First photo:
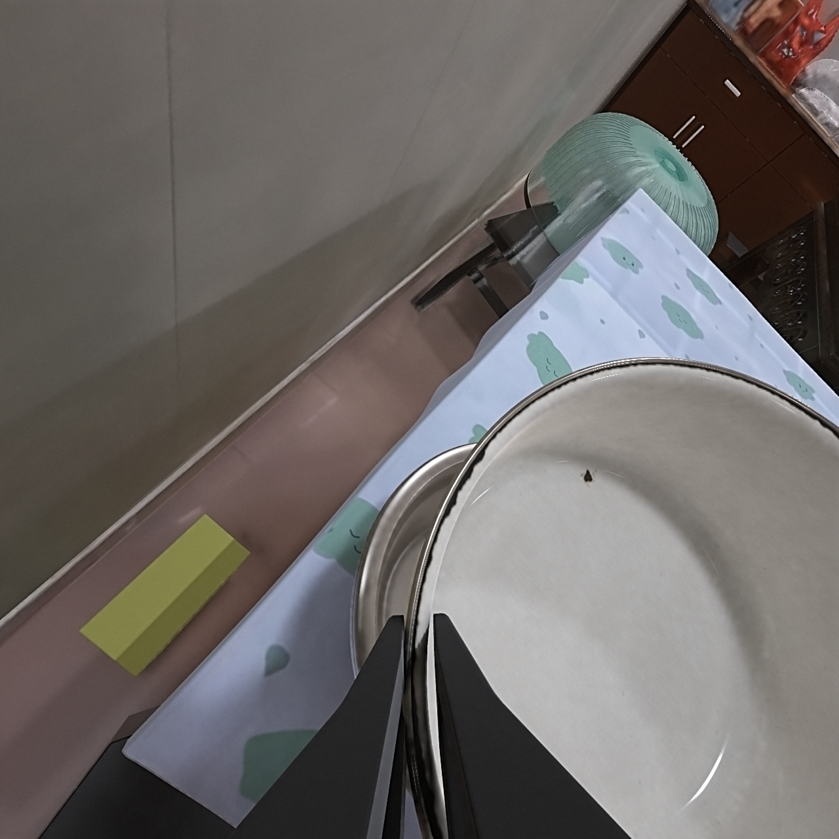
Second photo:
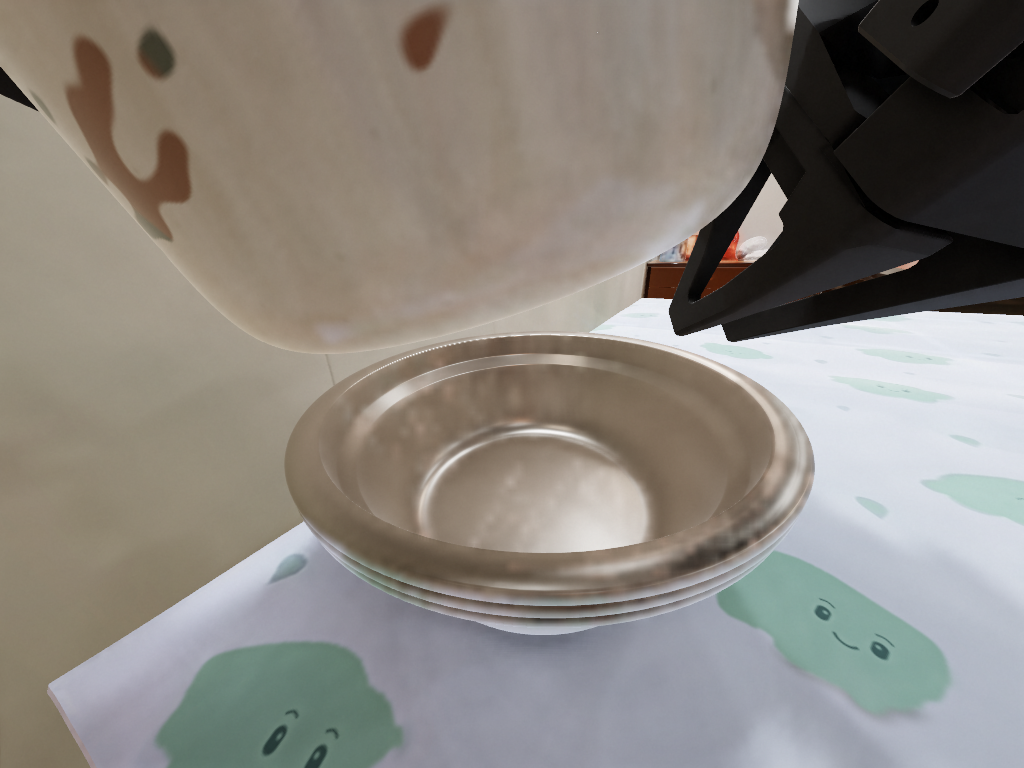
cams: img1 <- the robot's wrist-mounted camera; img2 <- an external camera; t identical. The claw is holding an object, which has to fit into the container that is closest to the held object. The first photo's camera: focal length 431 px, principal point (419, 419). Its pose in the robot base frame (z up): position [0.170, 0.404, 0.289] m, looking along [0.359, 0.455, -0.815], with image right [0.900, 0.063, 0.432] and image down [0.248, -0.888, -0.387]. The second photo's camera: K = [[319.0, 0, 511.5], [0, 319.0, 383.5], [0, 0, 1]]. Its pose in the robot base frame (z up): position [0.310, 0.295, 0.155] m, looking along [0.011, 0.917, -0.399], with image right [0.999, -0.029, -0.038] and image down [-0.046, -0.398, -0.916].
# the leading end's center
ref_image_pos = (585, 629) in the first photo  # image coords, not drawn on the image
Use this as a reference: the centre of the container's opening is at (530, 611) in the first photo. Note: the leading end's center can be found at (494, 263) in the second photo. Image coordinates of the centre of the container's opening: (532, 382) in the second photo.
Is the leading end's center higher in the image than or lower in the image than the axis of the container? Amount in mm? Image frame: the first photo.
Lower, 7.5 mm

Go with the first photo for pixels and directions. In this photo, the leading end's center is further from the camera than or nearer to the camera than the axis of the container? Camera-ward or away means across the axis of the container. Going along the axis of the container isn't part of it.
Nearer

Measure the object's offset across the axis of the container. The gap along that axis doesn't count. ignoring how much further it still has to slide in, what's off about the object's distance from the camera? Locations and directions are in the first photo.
it's too close

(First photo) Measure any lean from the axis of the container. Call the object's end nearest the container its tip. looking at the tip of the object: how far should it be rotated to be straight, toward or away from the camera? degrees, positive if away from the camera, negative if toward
-15.3°

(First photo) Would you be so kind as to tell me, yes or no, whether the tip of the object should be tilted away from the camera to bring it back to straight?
No
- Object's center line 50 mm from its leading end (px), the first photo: (682, 652)
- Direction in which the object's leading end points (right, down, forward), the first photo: [-0.18, 0.33, 0.93]
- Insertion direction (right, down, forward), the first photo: [-0.43, 0.39, 0.81]
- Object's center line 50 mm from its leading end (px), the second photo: (436, 74)
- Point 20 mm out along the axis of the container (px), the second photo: (531, 337)
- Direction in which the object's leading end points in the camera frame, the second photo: [0.29, 0.82, 0.49]
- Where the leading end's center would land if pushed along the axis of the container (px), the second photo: (502, 392)
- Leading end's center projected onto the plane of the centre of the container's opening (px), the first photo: (509, 628)
